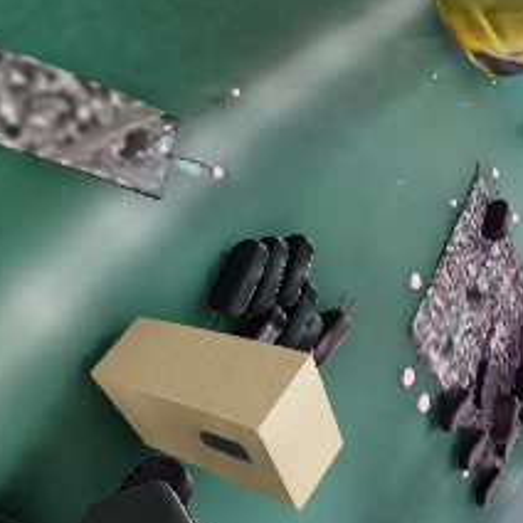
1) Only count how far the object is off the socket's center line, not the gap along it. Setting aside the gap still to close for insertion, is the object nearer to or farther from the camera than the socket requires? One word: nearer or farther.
nearer
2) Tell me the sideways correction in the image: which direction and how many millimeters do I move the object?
Right, 4.6 mm
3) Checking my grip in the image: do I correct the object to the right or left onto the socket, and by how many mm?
Right, 4.6 mm
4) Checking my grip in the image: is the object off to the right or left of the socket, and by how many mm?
Left, 4.6 mm
